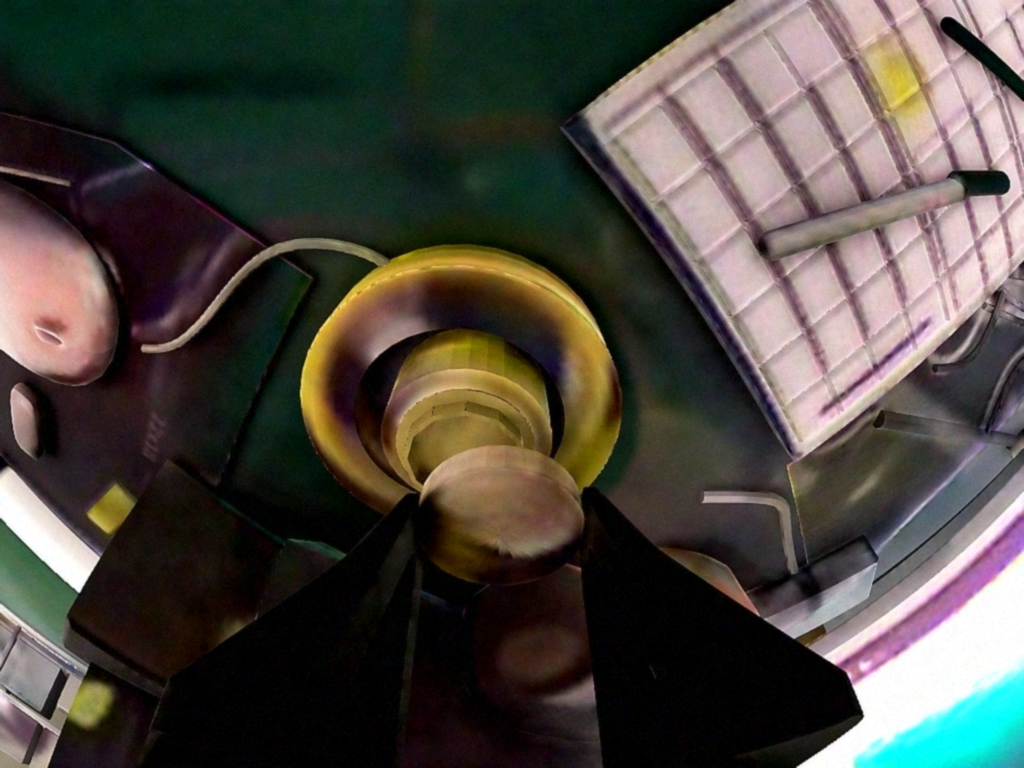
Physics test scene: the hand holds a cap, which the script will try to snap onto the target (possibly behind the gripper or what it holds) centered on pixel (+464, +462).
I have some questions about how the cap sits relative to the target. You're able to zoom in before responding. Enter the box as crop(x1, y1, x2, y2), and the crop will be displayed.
crop(370, 340, 660, 630)
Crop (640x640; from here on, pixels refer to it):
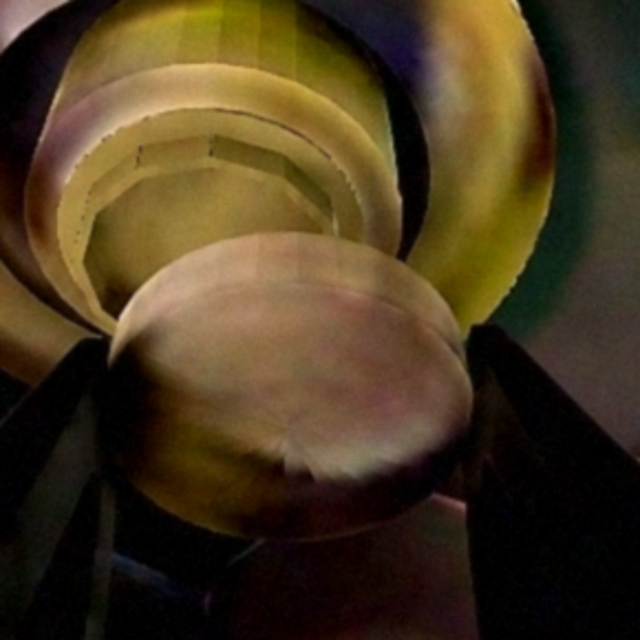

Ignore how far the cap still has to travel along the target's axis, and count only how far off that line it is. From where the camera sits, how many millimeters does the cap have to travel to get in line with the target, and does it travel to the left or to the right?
10.0 mm, to the left

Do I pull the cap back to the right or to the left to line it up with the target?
left

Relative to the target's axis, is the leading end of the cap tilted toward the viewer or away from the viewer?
away

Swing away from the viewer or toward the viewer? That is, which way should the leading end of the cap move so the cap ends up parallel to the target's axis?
toward

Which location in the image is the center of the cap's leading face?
(287, 375)

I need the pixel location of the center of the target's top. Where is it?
(207, 270)

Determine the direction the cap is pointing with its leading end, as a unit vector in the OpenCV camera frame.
[-0.02, -0.47, 0.88]

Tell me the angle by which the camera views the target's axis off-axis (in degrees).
40.8 deg

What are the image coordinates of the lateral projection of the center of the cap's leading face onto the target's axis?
(198, 371)

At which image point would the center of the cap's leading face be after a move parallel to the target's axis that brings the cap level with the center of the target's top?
(287, 274)
